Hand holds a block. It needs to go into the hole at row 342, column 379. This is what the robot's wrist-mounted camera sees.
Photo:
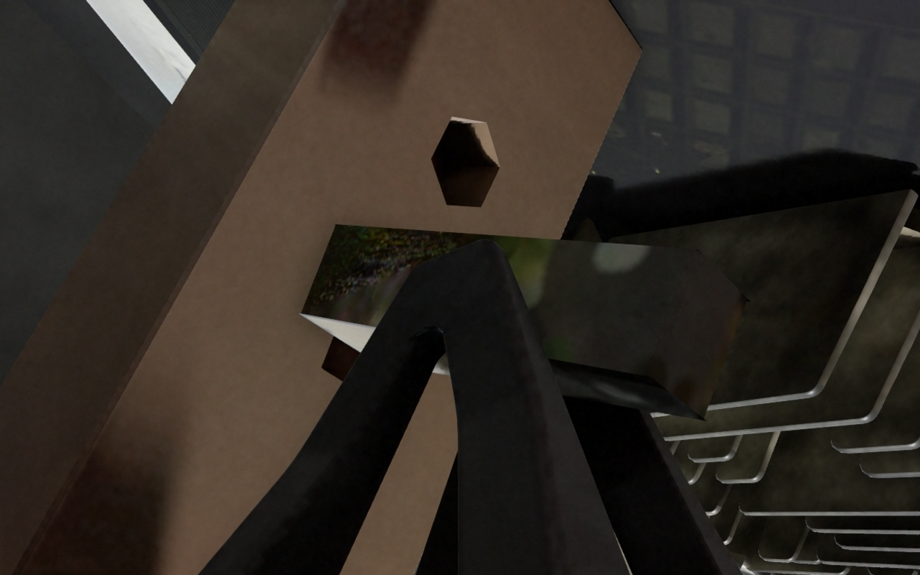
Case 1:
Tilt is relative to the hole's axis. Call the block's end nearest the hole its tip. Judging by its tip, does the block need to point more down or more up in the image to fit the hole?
up
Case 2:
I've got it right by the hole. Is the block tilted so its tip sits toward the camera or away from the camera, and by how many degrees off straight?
Tip away from the camera, 4°
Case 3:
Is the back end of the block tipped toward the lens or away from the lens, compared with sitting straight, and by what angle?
Toward the lens, 4°
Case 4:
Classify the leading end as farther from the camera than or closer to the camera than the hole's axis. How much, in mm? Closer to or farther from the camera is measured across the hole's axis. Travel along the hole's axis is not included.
17.8 mm closer
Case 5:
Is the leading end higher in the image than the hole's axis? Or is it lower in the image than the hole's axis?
higher
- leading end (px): (354, 294)
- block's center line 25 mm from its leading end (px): (449, 305)
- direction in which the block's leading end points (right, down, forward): [-0.67, -0.06, 0.74]
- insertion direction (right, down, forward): [-0.71, -0.11, 0.70]
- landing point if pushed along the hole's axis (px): (316, 288)
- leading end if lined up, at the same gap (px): (417, 351)
